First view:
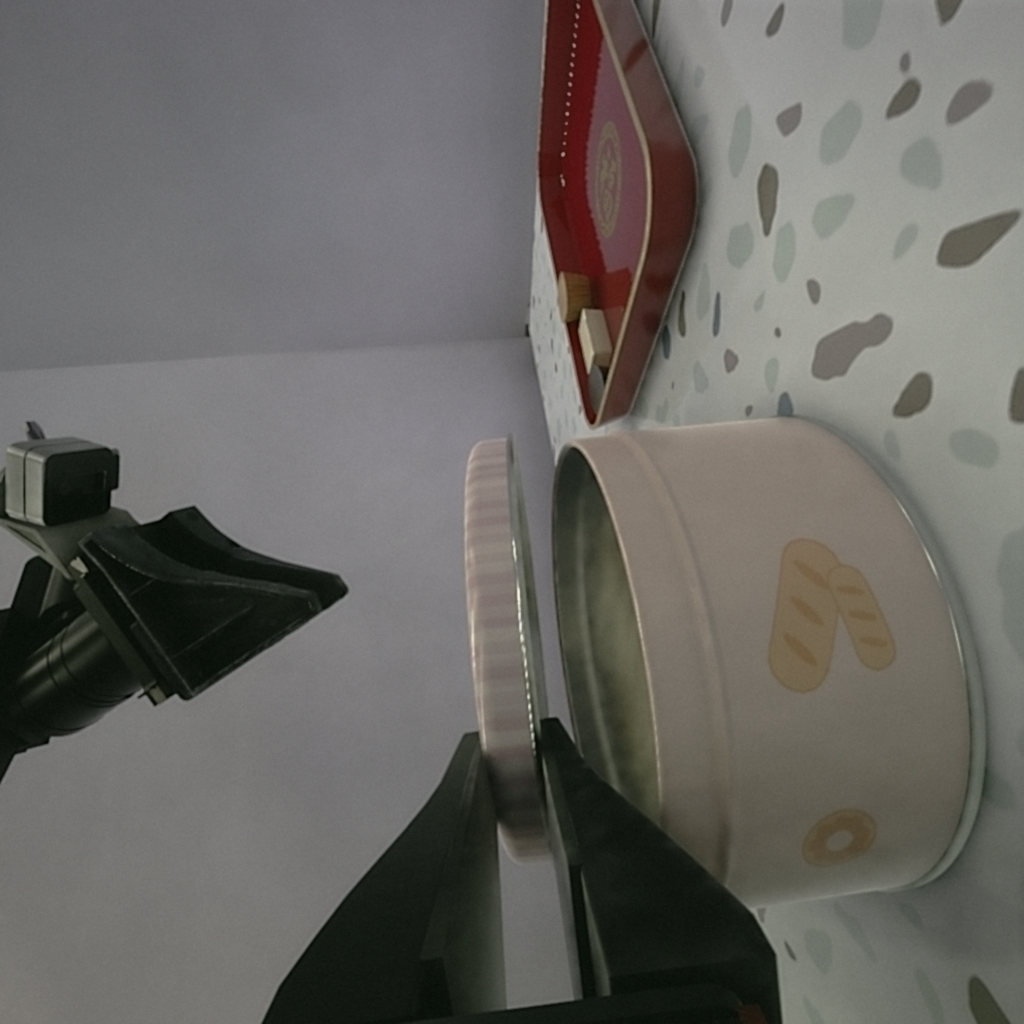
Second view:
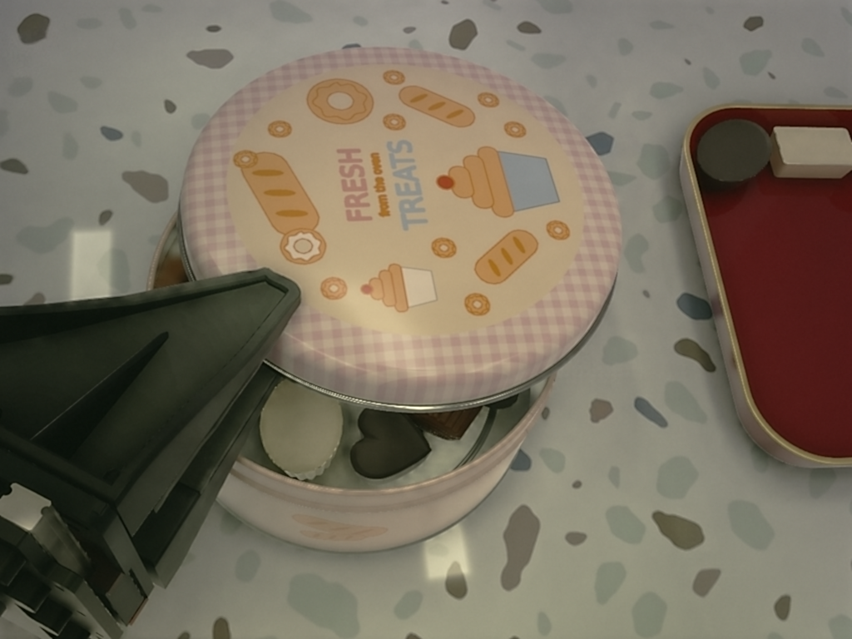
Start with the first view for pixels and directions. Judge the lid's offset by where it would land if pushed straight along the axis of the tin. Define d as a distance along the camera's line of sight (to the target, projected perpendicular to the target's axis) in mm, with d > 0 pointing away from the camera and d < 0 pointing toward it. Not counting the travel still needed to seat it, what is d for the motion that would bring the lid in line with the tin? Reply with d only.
-21

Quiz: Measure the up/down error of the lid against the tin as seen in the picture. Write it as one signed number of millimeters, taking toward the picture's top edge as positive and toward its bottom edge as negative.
+9 mm

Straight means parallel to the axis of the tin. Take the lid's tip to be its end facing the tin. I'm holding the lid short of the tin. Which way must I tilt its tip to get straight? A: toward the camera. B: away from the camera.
B

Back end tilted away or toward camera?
away
